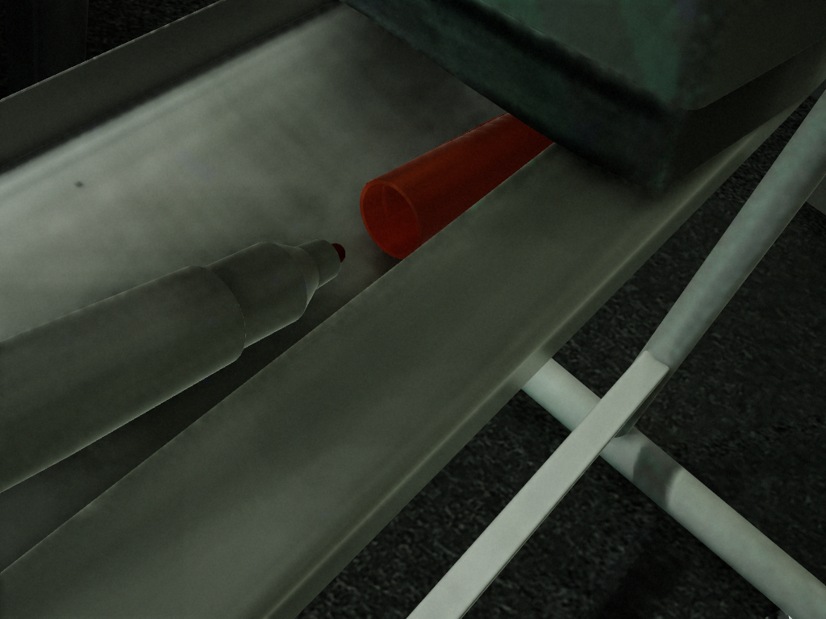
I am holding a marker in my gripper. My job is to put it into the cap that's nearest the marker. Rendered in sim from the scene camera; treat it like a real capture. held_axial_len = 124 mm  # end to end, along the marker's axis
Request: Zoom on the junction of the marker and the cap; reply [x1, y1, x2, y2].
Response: [150, 140, 450, 440]
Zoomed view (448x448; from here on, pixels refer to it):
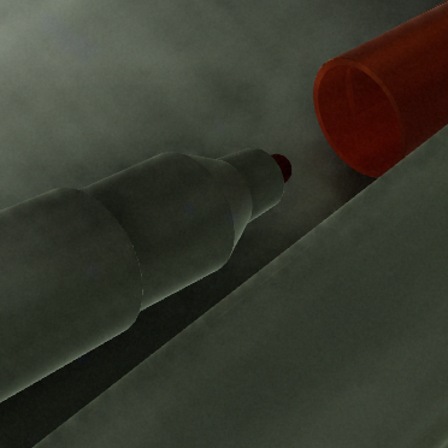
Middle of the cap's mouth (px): [358, 118]
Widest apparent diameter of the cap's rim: 114 px
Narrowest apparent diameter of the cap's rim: 70 px
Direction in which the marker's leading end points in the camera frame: [0.61, -0.36, 0.70]
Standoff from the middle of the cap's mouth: 16.5 mm
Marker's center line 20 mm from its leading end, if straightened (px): [150, 239]
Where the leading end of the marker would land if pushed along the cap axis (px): [384, 110]
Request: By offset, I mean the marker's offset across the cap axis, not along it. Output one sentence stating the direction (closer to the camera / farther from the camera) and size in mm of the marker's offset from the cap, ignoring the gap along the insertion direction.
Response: The marker is 5.2 mm closer to the camera.
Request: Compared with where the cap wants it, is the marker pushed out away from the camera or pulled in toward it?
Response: Pulled in
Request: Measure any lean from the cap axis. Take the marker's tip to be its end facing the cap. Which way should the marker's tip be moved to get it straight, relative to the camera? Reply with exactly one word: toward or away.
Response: toward
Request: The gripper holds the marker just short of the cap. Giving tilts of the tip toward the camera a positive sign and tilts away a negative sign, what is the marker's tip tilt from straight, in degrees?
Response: -7.9°
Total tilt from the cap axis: 8.3°
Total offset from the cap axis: 5.3 mm
